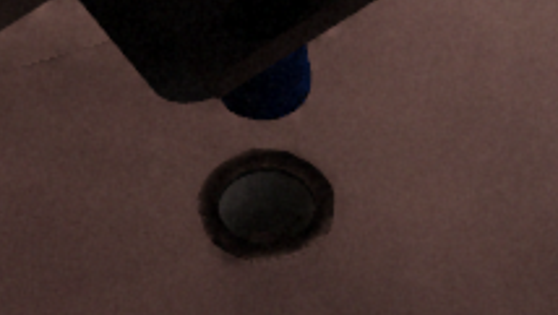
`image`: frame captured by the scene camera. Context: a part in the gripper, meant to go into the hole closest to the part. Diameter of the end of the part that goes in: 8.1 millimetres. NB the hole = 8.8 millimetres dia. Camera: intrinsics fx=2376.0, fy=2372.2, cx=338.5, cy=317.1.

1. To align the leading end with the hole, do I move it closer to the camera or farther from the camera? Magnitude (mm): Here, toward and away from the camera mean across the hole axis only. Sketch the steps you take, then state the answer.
Leading end at (265, 87), hole at (266, 204)
Gap along the axis ≈ 15.9 mm
Pushed straight in, it lands at (265, 201)
Its miss has a component of 3.5 px farther from the camera
Scale that way ≈ 8.62 px/mm
Offset = 3.5 / 8.62 = 0.4 mm
So: closer, 0.4 mm
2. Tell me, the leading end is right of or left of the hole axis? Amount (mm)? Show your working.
Leading end at (265, 87), hole at (266, 204)
Gap along the axis ≈ 15.9 mm
Pushed straight in, it lands at (265, 201)
Its miss has a component of 0.6 px left
Scale that way ≈ 10.94 px/mm
Offset = 0.6 / 10.94 = 0.1 mm
So: left, 0.1 mm
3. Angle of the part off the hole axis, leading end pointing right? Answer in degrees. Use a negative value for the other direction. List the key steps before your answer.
Leading end at (265, 87)
10 mm back along its center line: (251, 12)
If it were straight, that would be at (265, 7)
The difference has a component of 13.2 px left
At about 12.12 px/mm, that's 13.2 / 12.12 = 1.1 mm
Its tail end leans asin(1.1 / 10) = 6° that way, so its leading end points right
So: 6
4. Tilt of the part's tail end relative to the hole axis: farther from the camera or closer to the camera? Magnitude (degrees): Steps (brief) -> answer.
If it were straight, the part would be seen about 41° from end-on
It's seen about 39° from end-on
Its tail end leans 41 - 39 = 2° closer to the camera, so its leading end points farther from the camera
So: closer, 2°
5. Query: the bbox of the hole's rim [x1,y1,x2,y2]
[218, 167, 314, 242]
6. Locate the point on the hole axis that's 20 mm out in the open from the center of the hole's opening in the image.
(265, 59)
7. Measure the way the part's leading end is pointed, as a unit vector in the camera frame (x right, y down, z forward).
[0.09, 0.54, 0.84]
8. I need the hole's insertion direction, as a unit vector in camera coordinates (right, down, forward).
[-0.02, 0.58, 0.82]
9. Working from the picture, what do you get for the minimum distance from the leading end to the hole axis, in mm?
0.4 mm
